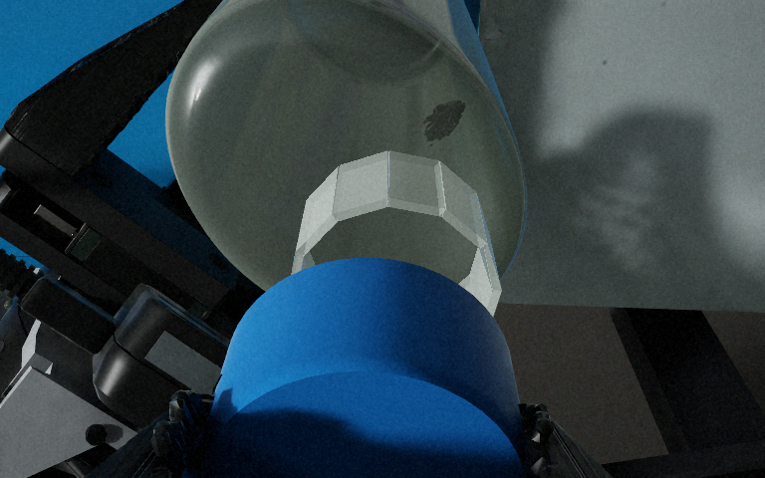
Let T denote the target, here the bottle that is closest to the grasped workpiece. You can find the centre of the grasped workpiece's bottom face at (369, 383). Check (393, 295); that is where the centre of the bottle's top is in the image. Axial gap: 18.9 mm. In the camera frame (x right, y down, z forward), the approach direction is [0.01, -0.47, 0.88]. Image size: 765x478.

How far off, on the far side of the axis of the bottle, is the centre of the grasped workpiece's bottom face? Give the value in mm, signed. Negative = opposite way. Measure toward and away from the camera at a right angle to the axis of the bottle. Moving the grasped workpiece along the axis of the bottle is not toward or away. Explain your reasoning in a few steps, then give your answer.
Leading end at (369, 383), bottle at (393, 295)
Gap along the axis ≈ 18.9 mm
Pushed straight on, it lands at (371, 305)
Its miss has a component of 10.5 px away from the camera
Scale that way ≈ 5.54 px/mm
Offset = 10.5 / 5.54 = 1.9 mm
Answer: +1.9

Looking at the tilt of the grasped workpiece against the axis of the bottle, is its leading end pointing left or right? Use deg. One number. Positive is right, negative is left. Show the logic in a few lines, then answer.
Leading end at (369, 383)
10 mm back along its center line: (366, 433)
If it were straight, that would be at (367, 434)
The difference has a component of 0.7 px left
At about 8.18 px/mm, that's 0.7 / 8.18 = 0.1 mm
Its tail end leans asin(0.1 / 10) = 1° that way, so its leading end points right
Answer: +1

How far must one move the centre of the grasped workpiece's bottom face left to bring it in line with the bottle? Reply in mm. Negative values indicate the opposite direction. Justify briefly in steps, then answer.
Leading end at (369, 383), bottle at (393, 295)
Gap along the axis ≈ 18.9 mm
Pushed straight on, it lands at (371, 305)
Its miss has a component of 21.8 px left
Scale that way ≈ 6.56 px/mm
Offset = 21.8 / 6.56 = 3.3 mm
Answer: -3.3

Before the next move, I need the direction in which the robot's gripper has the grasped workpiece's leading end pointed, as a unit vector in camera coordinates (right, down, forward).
[0.02, -0.47, 0.88]

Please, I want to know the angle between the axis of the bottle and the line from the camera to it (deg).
32

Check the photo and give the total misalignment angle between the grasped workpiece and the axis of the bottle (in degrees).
1
